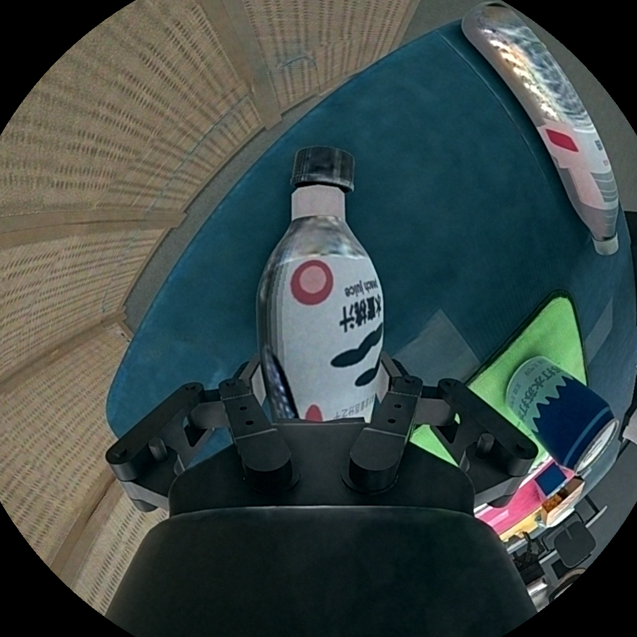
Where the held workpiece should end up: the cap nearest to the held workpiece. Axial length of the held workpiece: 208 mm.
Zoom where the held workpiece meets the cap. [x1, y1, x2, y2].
[180, 150, 440, 410]
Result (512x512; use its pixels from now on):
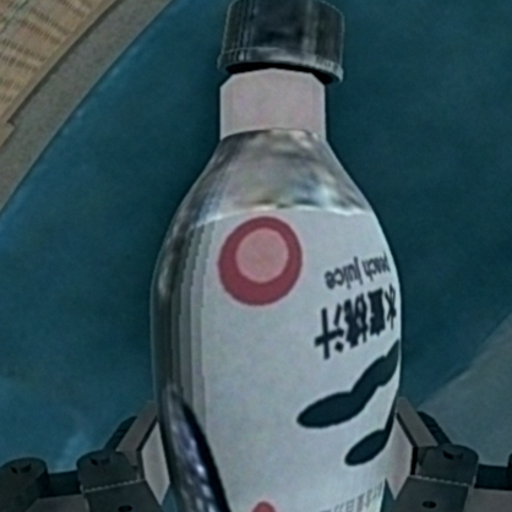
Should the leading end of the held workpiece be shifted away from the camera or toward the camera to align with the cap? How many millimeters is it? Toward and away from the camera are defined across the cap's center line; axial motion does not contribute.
Toward, 1.5 mm
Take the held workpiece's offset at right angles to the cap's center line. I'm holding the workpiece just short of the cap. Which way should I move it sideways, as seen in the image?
Right.
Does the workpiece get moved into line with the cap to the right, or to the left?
right
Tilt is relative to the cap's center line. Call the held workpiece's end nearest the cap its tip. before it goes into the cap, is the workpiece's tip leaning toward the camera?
no
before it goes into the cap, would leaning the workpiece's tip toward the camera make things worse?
no
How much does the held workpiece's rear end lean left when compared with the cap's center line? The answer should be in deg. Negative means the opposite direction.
-7
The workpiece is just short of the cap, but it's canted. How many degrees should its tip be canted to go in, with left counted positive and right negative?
-7°
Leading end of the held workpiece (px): x=272, y=85
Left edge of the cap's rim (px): x=224, y=69
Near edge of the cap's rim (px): x=281, y=62
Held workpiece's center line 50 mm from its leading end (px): x=275, y=266
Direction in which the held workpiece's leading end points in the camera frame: [-0.02, -0.98, -0.18]
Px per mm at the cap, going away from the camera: 0.7
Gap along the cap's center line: 3.1 mm
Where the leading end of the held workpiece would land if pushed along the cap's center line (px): x=273, y=74
